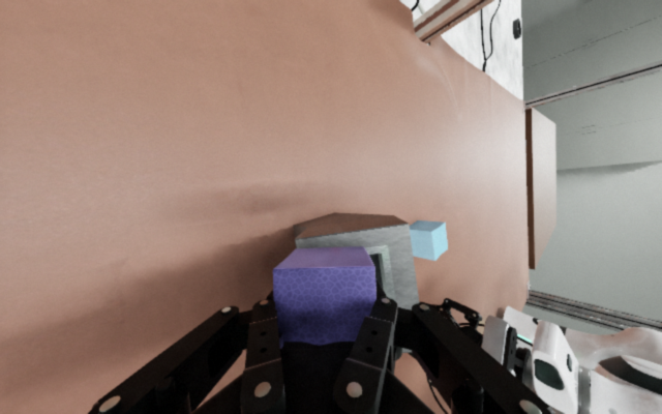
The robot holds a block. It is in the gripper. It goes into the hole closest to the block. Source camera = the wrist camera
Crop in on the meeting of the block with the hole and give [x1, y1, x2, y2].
[250, 210, 430, 390]
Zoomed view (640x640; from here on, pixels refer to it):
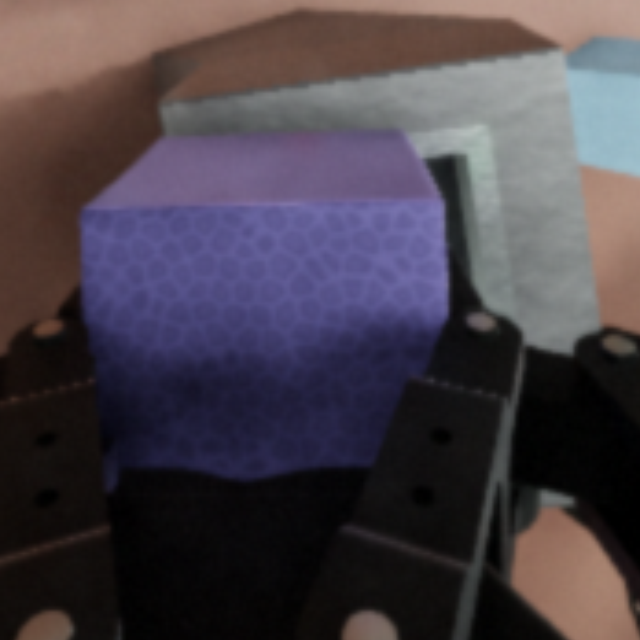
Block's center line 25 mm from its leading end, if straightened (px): (274, 310)
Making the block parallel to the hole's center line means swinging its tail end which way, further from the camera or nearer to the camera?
Further
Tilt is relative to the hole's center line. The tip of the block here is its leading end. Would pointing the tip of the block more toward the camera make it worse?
No
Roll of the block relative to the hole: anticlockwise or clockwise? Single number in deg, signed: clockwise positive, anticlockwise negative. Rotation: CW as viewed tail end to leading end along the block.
6
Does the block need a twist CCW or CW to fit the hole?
It needs a 6° twist CCW.
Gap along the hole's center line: 4.4 mm
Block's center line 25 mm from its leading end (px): (279, 300)
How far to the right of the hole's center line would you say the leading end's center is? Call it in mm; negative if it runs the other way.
-18.7
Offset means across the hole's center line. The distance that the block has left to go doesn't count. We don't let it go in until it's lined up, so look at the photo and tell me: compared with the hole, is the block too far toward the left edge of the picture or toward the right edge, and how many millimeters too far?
Toward the left edge, 18.7 mm
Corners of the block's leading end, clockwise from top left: (158, 136), (404, 127), (416, 381), (168, 385)
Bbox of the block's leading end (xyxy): [158, 127, 416, 385]
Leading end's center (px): (285, 257)
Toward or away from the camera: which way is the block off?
Toward the camera
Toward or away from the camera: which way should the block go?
Away from the camera
